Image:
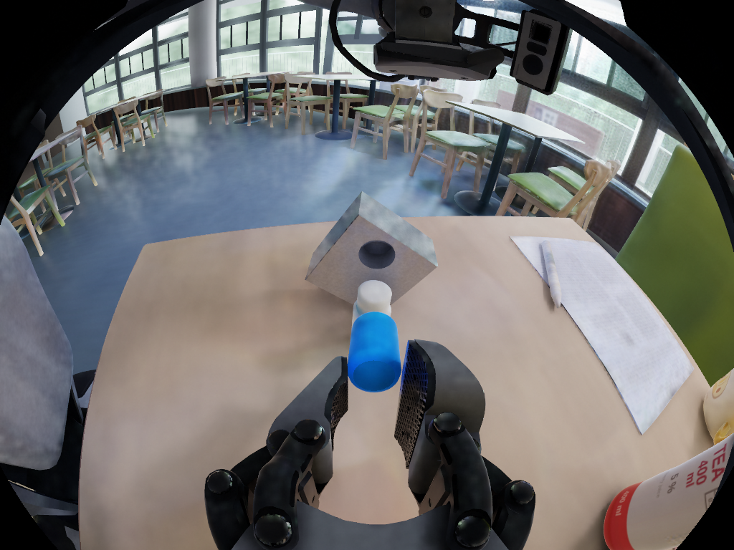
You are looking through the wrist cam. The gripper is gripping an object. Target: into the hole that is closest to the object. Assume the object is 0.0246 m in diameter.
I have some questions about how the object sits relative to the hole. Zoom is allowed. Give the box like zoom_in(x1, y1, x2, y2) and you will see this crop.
zoom_in(270, 200, 500, 430)
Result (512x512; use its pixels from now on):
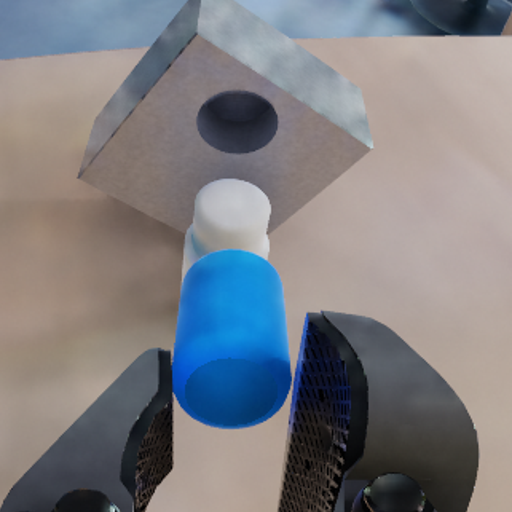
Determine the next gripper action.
Swing the object's rear end 21° further from the camera, pivoting on its leading end. Shift the object 1.9 mm nearer to the camera. Then guide it straight in.
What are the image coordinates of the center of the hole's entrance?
(237, 123)
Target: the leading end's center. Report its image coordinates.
(232, 292)
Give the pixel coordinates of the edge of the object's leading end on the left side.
(181, 291)
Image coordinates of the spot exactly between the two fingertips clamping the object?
(232, 363)
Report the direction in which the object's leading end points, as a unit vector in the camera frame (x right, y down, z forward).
[0.03, -0.38, 0.93]
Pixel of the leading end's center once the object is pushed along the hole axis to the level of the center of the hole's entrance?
(237, 127)
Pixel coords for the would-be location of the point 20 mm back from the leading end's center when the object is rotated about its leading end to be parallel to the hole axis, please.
(229, 364)
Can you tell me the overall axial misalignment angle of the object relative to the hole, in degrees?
21°
